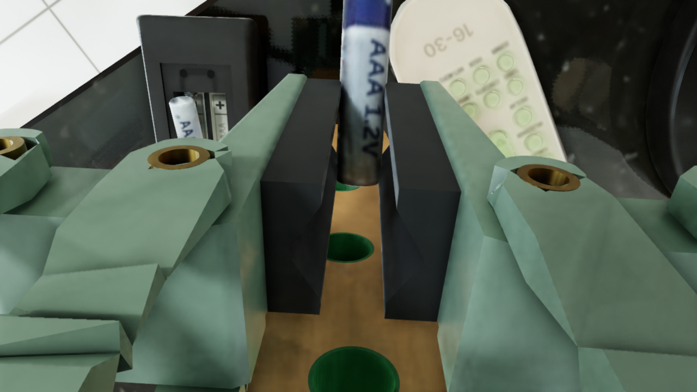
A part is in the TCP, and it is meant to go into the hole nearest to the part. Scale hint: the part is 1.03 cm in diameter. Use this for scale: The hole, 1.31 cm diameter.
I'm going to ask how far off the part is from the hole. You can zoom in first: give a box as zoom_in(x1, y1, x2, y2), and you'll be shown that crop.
zoom_in(210, 40, 500, 330)
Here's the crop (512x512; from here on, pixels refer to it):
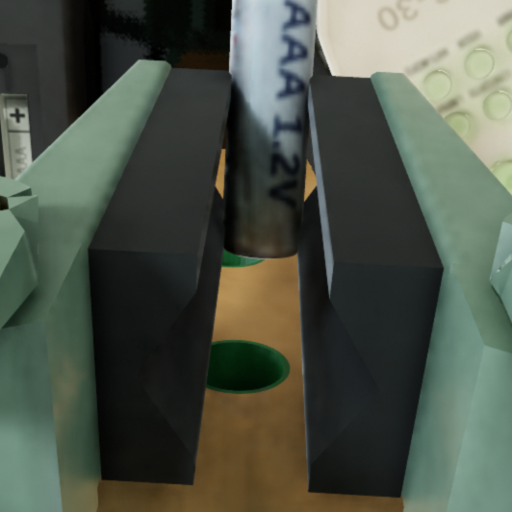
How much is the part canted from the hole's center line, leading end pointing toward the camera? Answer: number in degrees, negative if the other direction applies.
11
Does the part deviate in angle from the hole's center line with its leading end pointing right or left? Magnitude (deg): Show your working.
Leading end at (260, 253)
20 mm back along its center line: (269, 95)
If it were straight, that would be at (269, 98)
The difference has a component of 0.8 px right
At about 8.23 px/mm, that's 0.8 / 8.23 = 0.1 mm
Its tail end leans asin(0.1 / 20) = 0° that way
So: 0°
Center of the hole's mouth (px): (237, 365)
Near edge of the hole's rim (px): (235, 390)
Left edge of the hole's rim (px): (189, 362)
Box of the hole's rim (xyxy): [189, 342, 284, 390]
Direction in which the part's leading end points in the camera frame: [-0.05, 0.97, 0.22]
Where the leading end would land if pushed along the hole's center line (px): (254, 364)
